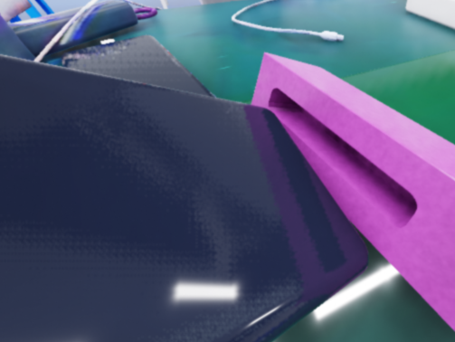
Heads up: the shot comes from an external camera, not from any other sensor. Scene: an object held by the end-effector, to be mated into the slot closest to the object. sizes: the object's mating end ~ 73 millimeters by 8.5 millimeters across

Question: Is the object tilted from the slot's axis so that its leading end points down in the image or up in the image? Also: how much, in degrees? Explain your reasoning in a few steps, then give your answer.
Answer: Leading end at [309, 175]
50 mm back along its center line: [151, 189]
If it were straight, that would be at [146, 204]
The difference has a component of 15.7 px up in the image
At about 4.58 px/mm, that's 15.7 / 4.58 = 3.4 mm
Its rear end leans asin(3.4 / 50) = 4° that way, so its leading end points down in the image
Answer: down, 4°

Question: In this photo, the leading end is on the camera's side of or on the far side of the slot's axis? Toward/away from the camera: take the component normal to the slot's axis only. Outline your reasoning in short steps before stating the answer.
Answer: Leading end at [309, 175], slot at [322, 141]
Gap along the axis ≈ 1.1 mm
Pushed straight in, it lands at [311, 175]
Its miss has a component of 15.1 px away from the camera
Scale that way ≈ 1.9 px/mm
Offset = 15.1 / 1.9 = 7.9 mm
Answer: far side

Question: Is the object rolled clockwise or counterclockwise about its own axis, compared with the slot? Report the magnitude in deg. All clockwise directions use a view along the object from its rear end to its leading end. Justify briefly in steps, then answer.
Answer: Across its leading end, its midline runs from [270, 117] to [365, 258]
Matched to the slot, that would run from [263, 129] to [378, 244]
So it's rolled about 12° clockwise
Answer: clockwise, 12°

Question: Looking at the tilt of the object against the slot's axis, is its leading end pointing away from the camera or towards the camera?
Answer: away

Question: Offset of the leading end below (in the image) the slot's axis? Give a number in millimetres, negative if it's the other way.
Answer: 11.6

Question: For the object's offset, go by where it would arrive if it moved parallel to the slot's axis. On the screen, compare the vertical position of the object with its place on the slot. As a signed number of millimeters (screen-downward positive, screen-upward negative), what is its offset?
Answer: +11.6 mm
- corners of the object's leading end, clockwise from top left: [274, 110], [374, 251], [356, 264], [265, 124]
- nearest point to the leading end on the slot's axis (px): [320, 141]
